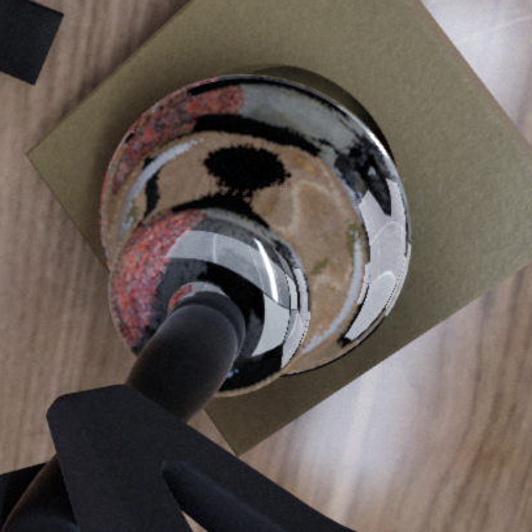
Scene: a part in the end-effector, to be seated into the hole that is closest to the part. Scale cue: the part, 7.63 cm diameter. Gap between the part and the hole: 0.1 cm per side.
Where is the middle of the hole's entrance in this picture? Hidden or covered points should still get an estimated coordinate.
(265, 202)
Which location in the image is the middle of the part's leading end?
(251, 231)
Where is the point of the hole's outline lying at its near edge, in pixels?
(393, 158)
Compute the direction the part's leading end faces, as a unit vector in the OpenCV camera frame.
[0.21, -0.34, 0.92]
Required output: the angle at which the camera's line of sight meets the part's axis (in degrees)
22
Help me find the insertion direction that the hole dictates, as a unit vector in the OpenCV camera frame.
[0.35, -0.15, 0.93]
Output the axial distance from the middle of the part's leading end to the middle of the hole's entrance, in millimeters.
43.0
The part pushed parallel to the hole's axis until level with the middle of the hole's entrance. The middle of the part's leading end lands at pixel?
(302, 212)
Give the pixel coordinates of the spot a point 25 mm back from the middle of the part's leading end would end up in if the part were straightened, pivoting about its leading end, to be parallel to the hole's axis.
(213, 246)
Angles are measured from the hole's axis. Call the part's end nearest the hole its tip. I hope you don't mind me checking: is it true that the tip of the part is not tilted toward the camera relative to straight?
Yes
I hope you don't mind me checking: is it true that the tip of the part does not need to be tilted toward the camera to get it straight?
No
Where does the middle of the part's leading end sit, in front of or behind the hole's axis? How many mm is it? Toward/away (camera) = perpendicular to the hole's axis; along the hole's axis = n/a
9.6 mm in front
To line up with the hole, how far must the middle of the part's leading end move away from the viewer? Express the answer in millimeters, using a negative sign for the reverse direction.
9.6
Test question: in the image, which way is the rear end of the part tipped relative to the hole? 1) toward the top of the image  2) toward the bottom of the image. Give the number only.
2
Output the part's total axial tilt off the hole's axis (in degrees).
14
